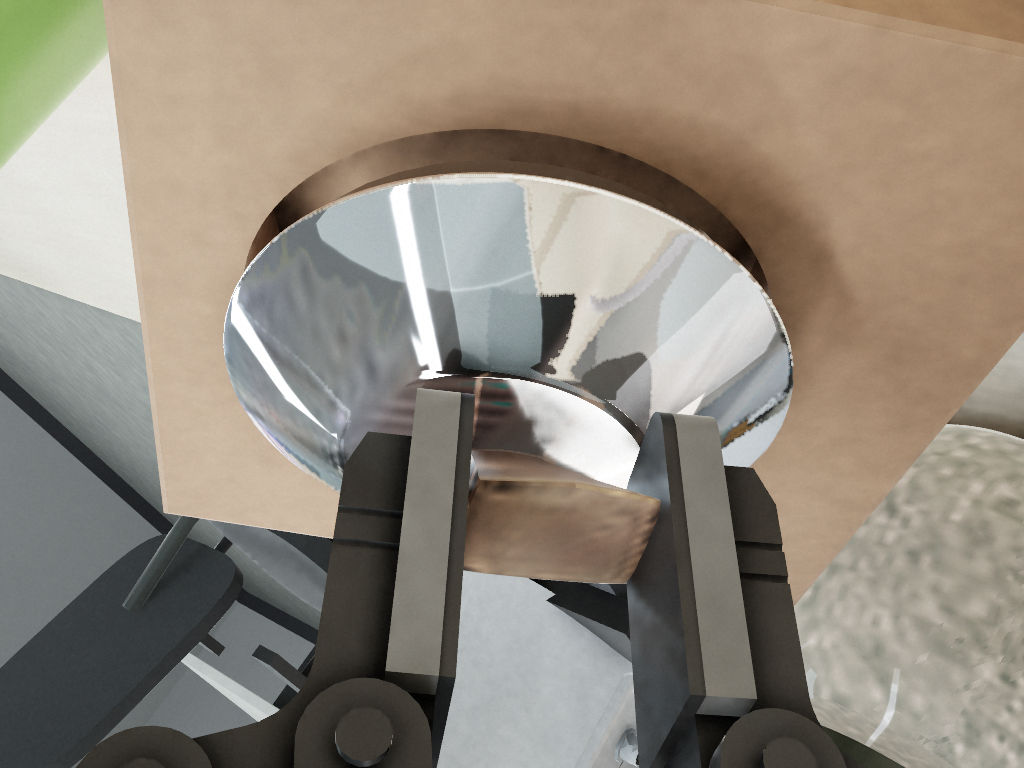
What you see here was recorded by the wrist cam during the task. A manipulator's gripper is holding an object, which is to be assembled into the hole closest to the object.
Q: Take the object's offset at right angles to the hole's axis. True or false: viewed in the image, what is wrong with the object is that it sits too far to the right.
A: True

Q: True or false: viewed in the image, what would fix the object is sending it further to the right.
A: False

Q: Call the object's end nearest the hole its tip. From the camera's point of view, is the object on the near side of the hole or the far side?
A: The near side.

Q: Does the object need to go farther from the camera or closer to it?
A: Farther from the camera, by 9 mm.
